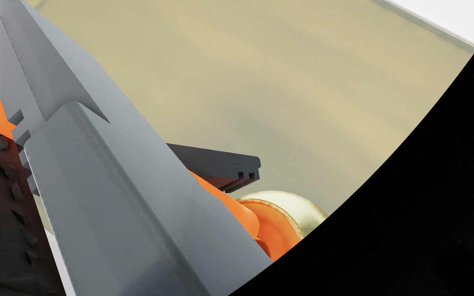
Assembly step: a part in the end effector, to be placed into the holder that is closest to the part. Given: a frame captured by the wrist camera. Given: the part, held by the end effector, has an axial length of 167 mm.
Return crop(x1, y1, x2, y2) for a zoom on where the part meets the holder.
crop(150, 56, 390, 296)
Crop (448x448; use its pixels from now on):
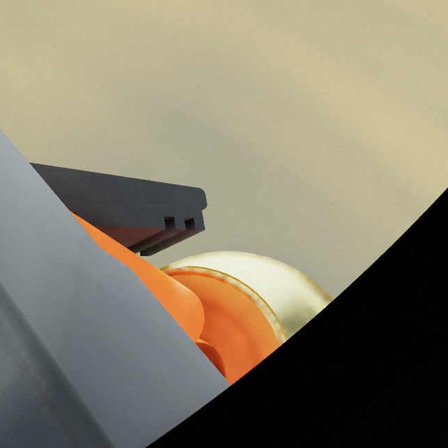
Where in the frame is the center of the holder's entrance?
[183, 372]
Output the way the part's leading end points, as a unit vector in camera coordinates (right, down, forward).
[0.43, 0.38, 0.82]
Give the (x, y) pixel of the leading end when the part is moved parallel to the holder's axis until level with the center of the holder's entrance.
[175, 323]
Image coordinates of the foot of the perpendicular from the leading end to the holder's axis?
[182, 372]
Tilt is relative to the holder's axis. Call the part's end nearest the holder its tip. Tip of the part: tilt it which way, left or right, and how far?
16° to the left
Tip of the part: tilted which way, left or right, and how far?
16° to the right
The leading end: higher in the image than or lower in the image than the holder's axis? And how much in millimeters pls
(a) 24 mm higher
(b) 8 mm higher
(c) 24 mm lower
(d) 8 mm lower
b
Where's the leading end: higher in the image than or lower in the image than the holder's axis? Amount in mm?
Higher, 8 mm
